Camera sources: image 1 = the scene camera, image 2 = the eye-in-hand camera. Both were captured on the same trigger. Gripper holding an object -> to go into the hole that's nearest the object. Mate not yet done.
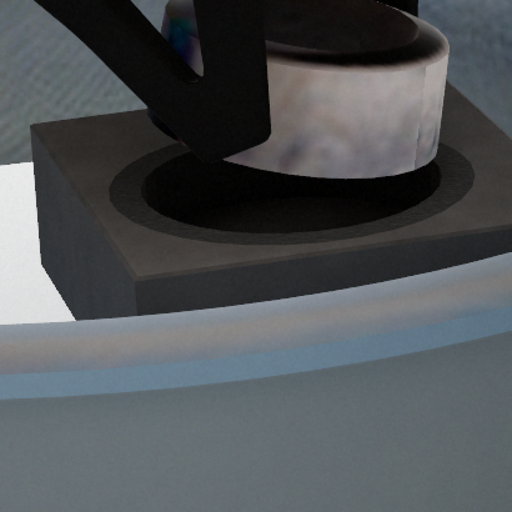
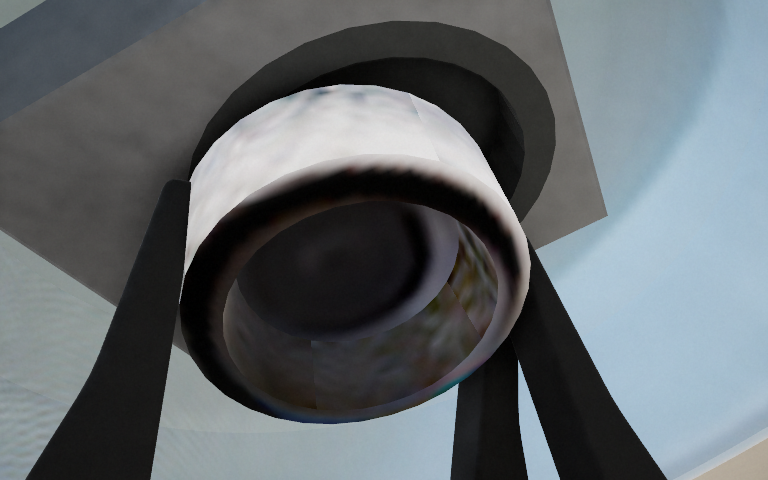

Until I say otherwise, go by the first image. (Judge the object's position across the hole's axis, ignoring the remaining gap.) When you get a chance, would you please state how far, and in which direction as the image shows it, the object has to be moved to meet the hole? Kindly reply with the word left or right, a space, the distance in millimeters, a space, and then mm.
left 0.7 mm
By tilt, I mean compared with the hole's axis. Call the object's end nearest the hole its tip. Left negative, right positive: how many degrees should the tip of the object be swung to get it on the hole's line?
11.0°
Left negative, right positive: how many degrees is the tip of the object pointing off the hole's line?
-11.0°
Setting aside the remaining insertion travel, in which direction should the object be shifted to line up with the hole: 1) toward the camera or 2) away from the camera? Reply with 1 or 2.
1
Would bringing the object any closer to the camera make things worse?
No
